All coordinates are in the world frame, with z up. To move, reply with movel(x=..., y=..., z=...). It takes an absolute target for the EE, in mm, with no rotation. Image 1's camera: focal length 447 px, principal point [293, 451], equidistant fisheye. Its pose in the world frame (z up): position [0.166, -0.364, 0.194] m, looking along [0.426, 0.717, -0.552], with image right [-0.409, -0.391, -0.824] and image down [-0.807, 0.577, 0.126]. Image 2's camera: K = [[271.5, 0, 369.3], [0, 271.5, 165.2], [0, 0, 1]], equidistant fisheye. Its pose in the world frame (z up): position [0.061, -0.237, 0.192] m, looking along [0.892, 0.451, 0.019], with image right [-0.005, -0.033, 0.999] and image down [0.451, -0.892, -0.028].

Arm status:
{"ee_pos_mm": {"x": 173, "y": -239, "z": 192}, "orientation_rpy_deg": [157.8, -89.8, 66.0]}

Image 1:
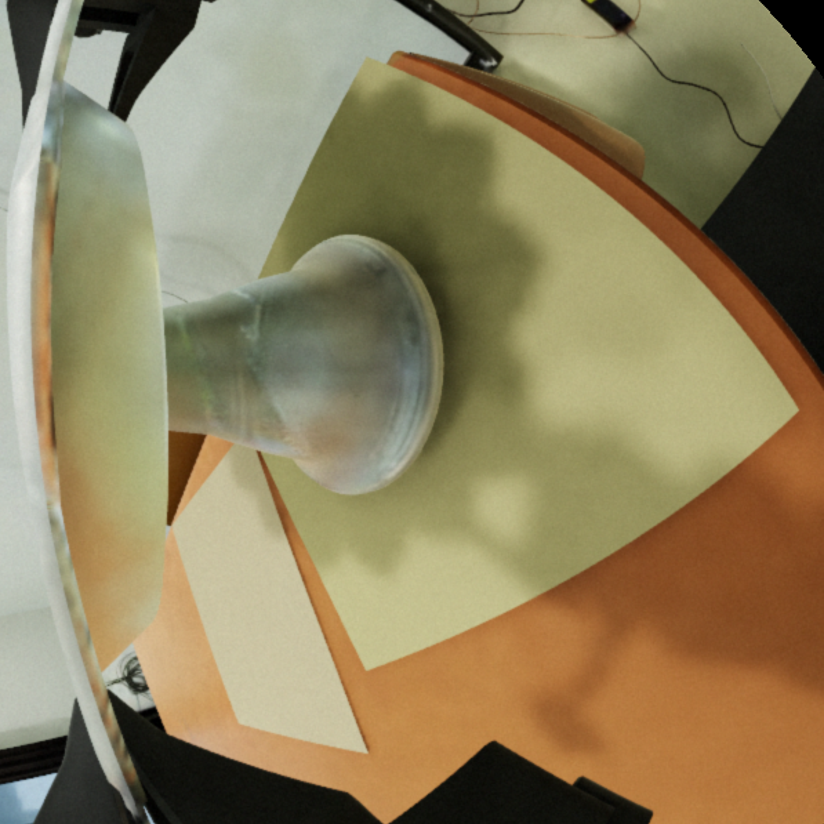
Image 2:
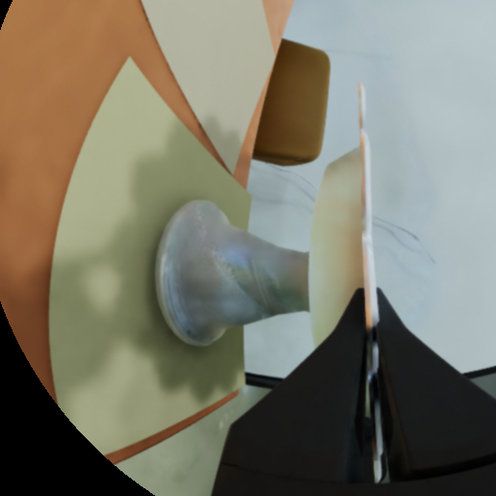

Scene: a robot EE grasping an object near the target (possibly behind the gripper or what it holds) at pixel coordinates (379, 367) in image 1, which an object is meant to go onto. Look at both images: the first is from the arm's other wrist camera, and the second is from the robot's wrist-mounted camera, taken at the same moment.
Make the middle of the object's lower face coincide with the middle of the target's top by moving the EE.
movel(x=160, y=-251, z=180)
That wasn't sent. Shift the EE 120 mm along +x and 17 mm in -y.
movel(x=293, y=-256, z=192)
